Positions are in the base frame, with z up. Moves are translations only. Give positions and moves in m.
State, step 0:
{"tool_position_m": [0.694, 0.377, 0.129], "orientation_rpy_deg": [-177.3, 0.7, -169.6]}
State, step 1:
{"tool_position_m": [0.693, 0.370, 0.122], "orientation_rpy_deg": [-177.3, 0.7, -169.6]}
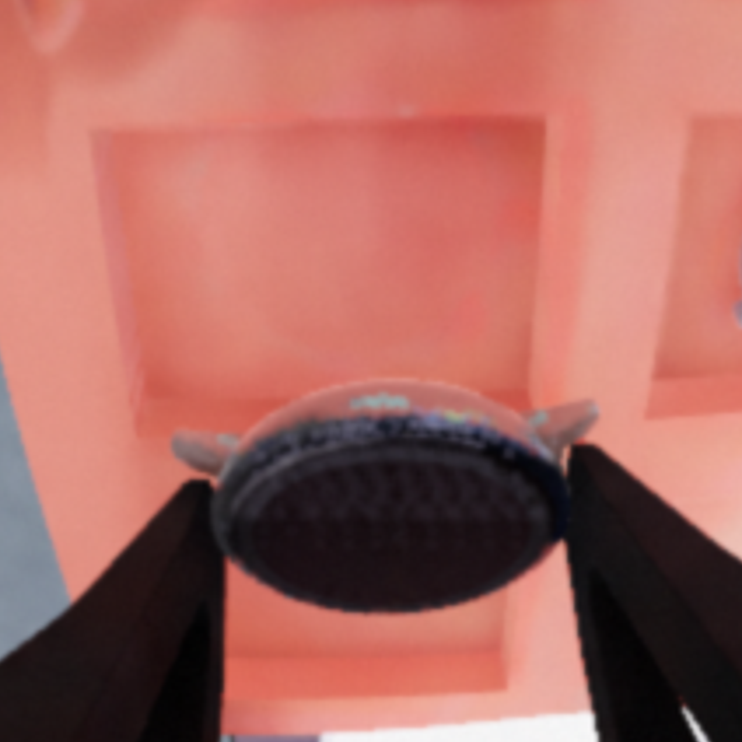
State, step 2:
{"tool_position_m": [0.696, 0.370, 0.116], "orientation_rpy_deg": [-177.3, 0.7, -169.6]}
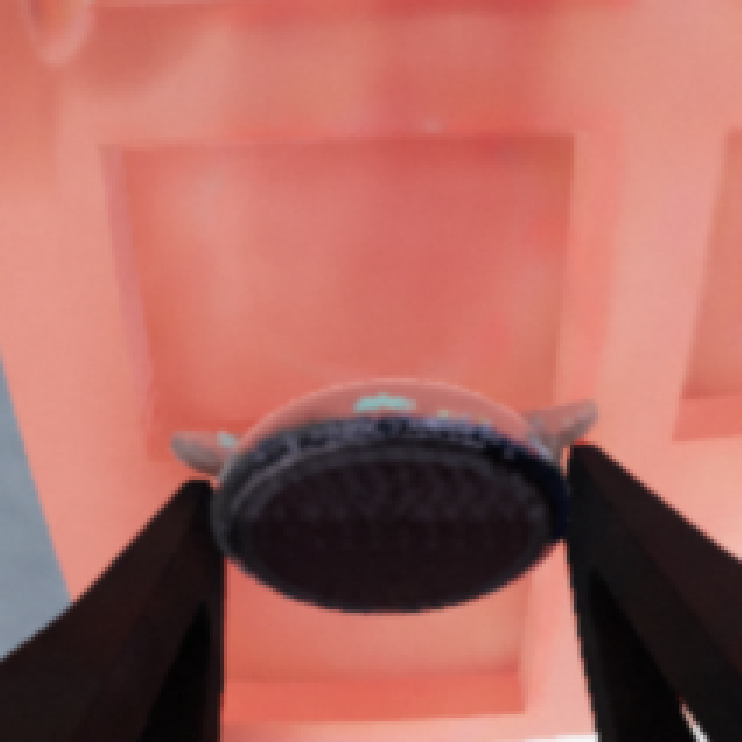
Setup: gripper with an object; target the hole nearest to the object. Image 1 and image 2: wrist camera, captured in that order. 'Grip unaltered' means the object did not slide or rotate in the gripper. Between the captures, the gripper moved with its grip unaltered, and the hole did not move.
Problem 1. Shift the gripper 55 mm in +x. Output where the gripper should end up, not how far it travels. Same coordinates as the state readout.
[0.751, 0.370, 0.116]
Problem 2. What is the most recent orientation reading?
[-177.3, 0.7, -169.6]
